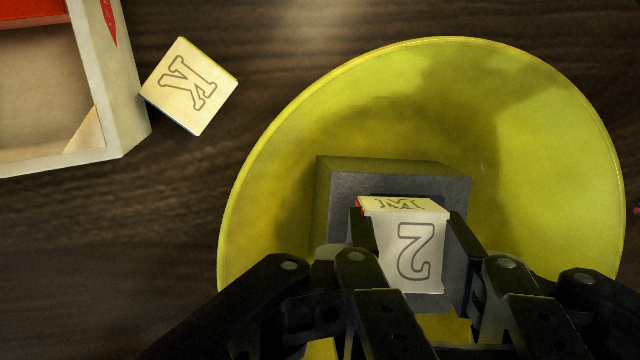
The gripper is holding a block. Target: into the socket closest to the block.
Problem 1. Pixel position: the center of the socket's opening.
[402, 232]
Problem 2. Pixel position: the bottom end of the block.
[391, 231]
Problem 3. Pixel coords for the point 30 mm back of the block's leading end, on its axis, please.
[405, 250]
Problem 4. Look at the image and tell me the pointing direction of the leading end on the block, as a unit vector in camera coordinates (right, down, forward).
[0.00, -0.10, 0.99]
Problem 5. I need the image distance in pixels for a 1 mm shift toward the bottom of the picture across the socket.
2.1
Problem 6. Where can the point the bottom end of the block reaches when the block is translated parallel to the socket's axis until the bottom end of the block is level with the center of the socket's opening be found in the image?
[381, 222]
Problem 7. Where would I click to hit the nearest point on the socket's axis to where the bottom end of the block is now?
[413, 242]
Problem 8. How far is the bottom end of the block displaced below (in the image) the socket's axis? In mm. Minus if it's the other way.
-5.6
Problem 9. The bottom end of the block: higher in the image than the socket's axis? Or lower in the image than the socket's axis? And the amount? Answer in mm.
higher, 5.6 mm
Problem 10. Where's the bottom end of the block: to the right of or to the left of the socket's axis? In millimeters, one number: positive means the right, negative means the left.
-10.3
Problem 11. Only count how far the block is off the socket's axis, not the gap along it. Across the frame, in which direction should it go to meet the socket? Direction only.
right
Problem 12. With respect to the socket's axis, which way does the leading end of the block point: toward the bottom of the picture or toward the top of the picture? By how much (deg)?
down, 8°
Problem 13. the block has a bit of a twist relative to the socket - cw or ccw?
ccw
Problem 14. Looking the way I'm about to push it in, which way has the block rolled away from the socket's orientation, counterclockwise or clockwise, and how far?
Counterclockwise, 2°.
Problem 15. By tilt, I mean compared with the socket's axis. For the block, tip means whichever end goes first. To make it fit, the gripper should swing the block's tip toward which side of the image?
Left
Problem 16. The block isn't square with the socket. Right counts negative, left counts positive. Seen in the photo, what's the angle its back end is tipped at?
11°
